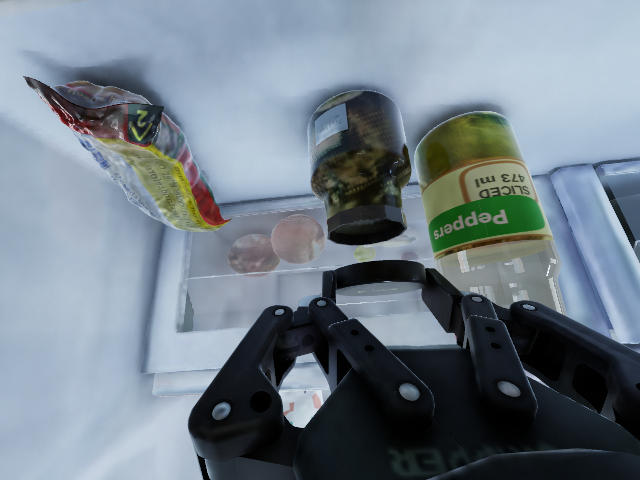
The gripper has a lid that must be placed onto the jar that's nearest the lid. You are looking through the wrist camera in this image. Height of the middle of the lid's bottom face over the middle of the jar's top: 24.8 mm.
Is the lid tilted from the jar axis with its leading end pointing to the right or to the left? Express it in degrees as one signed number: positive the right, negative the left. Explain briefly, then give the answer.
Leading end at (375, 271)
10 mm back along its center line: (377, 287)
If it were straight, that would be at (377, 287)
The difference has a component of 0.2 px to the left
At about 1.62 px/mm, that's 0.2 / 1.62 = 0.1 mm
Its tail end leans asin(0.1 / 10) = 1° that way, so its leading end points to the right
Final answer: 1

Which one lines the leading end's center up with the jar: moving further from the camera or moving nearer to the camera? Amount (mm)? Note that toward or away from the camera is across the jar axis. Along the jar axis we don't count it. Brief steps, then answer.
Leading end at (375, 271), jar at (366, 233)
Gap along the axis ≈ 24.8 mm
Pushed straight on, it lands at (371, 235)
Its miss has a component of 1.9 px further from the camera
Scale that way ≈ 0.47 px/mm
Offset = 1.9 / 0.47 = 4.0 mm
Final answer: 4.0 mm nearer
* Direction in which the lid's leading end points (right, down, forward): [-0.04, -0.94, 0.33]
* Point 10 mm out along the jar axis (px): (367, 248)
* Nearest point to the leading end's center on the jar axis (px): (370, 270)
